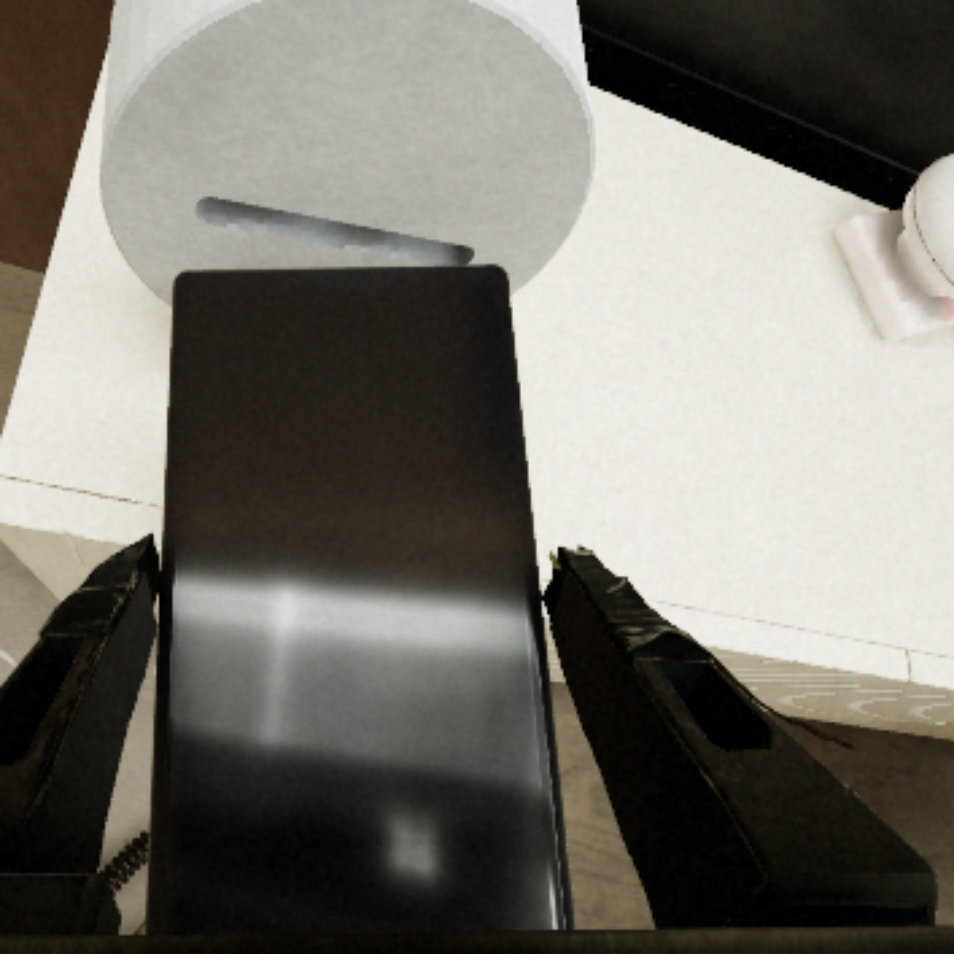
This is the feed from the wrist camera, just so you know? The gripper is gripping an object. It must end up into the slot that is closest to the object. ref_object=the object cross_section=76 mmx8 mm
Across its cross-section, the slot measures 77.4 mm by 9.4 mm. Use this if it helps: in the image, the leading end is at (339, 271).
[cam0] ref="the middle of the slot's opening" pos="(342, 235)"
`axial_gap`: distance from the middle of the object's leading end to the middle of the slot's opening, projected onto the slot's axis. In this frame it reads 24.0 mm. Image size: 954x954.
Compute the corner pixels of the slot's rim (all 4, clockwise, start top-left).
(196, 194), (480, 249), (463, 270), (193, 221)
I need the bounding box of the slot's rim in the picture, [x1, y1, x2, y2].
[193, 194, 480, 270]
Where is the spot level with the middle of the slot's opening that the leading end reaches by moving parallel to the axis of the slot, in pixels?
(337, 182)
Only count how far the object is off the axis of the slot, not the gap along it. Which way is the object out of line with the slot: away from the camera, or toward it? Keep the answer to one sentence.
It is out of line toward the camera.
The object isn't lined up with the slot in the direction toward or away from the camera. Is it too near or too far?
Too near
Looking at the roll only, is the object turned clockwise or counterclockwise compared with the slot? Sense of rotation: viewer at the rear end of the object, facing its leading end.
counterclockwise
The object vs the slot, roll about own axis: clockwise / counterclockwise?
counterclockwise
